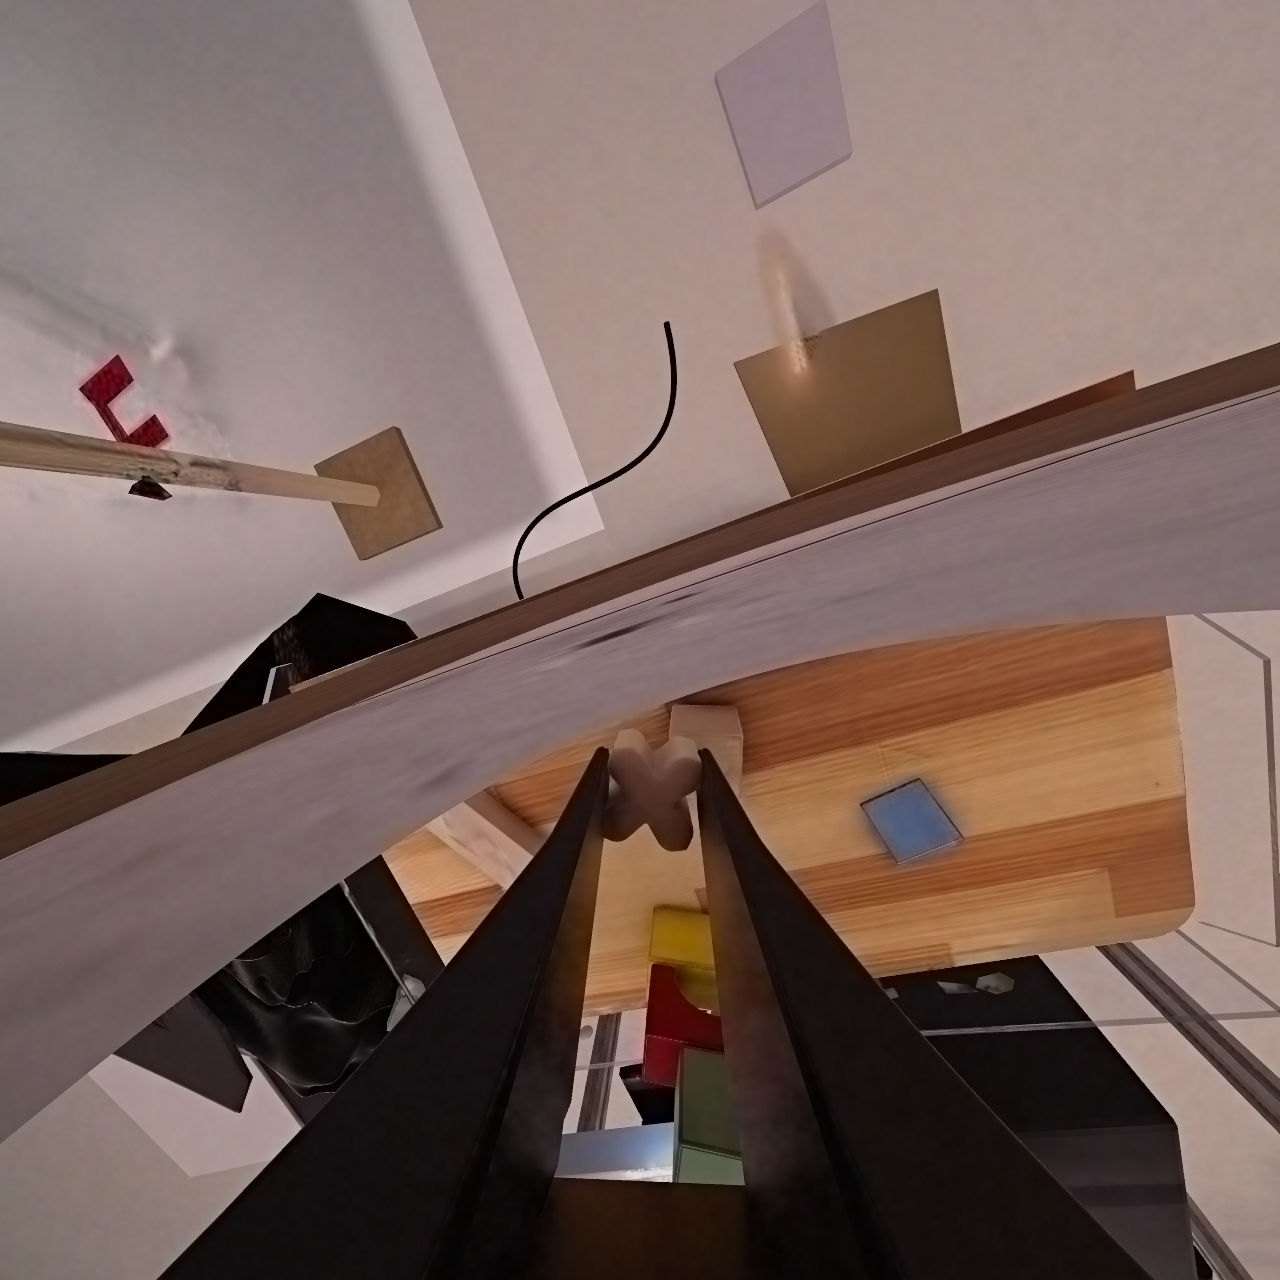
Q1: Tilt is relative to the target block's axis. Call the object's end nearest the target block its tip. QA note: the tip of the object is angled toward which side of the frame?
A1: Left
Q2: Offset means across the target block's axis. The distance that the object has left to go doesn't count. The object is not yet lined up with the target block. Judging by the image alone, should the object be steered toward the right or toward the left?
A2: Toward the right
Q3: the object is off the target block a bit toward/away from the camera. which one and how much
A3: toward, 18.8 mm
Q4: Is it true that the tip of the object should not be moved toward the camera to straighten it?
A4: No
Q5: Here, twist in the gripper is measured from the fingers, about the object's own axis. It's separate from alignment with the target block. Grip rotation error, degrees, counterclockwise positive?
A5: -8°
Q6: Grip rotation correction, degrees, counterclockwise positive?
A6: +8°
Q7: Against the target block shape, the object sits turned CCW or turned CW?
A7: CW
